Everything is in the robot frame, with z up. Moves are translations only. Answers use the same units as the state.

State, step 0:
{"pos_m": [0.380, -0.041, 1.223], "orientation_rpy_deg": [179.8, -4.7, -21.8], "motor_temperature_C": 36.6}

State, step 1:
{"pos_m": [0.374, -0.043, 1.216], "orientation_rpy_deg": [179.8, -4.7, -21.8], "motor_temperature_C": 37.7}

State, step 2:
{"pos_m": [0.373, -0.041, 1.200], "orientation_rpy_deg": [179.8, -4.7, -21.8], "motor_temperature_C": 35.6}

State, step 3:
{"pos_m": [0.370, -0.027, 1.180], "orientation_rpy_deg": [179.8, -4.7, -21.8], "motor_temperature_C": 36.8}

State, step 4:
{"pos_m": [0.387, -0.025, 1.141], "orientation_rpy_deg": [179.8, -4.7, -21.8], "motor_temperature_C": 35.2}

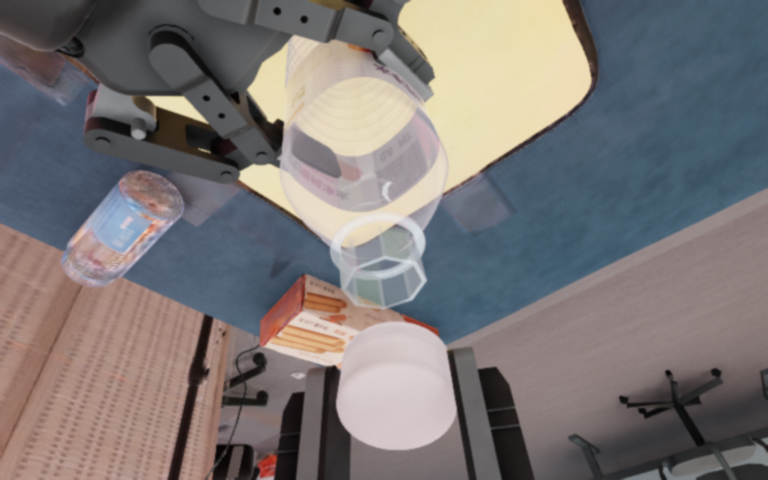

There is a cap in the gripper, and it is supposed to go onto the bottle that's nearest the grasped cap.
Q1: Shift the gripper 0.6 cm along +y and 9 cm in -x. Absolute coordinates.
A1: [0.297, -0.019, 1.141]

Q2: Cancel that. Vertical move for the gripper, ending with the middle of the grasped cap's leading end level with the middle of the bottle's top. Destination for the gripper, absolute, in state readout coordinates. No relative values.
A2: [0.387, -0.025, 1.120]

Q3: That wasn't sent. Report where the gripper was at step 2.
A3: [0.373, -0.041, 1.200]

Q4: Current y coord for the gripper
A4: -0.025 m
